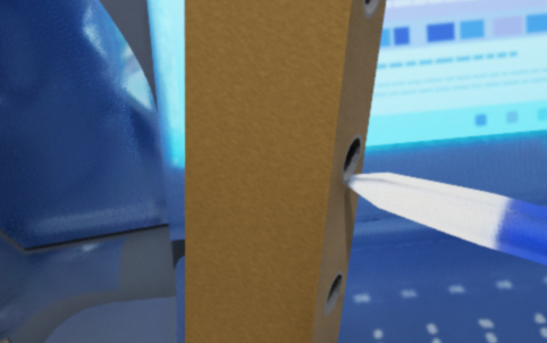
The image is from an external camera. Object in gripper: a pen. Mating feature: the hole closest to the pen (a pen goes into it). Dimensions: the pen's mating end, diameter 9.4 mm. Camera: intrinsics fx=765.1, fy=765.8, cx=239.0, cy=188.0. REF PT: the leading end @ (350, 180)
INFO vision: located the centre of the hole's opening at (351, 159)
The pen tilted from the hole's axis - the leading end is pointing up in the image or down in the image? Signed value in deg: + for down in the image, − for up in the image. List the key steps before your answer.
Leading end at (350, 180)
30 mm back along its center line: (478, 216)
If it were straight, that would be at (478, 219)
The difference has a component of 2.3 px up in the image
At about 4.58 px/mm, that's 2.3 / 4.58 = 0.5 mm
Its tail end leans asin(0.5 / 30) = 1° that way, so its leading end points down in the image
So: 1
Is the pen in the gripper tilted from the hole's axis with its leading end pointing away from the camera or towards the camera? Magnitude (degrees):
Away, 2 degrees
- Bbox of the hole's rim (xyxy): [343, 137, 360, 180]
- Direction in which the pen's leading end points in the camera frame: [-0.87, -0.27, 0.42]
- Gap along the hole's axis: 1.4 mm
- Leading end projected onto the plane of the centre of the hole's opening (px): (345, 179)
